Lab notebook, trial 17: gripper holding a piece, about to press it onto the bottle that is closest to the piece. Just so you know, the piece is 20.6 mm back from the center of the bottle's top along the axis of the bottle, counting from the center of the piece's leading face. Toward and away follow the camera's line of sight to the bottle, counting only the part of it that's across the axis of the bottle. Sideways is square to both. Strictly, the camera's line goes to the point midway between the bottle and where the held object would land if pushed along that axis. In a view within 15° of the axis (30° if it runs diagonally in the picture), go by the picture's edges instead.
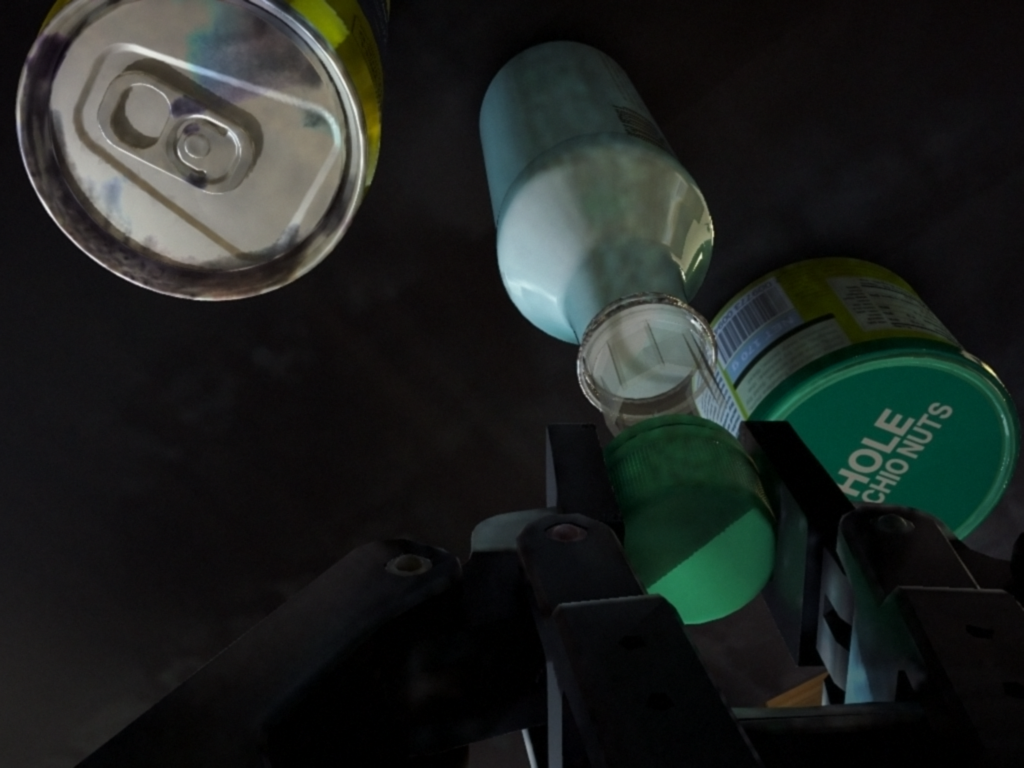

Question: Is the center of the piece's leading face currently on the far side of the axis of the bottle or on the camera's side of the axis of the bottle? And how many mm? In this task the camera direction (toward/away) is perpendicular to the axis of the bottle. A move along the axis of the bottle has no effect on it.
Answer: Camera's side, 2.1 mm
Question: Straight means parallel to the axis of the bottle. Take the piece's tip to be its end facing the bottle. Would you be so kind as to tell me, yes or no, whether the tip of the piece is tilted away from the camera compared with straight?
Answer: Yes
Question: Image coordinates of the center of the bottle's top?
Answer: (666, 414)
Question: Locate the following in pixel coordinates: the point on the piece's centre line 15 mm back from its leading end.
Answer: (687, 540)
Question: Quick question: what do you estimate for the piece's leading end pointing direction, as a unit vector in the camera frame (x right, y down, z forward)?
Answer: [-0.03, -0.45, 0.89]
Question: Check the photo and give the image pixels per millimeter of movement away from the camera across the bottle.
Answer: 4.8
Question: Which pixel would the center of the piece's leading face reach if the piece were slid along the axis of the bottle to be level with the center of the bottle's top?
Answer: (645, 411)
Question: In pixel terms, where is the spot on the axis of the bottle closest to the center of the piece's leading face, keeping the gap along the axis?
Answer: (693, 487)
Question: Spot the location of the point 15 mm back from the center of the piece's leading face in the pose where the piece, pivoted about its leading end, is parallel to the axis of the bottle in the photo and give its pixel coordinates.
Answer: (692, 547)
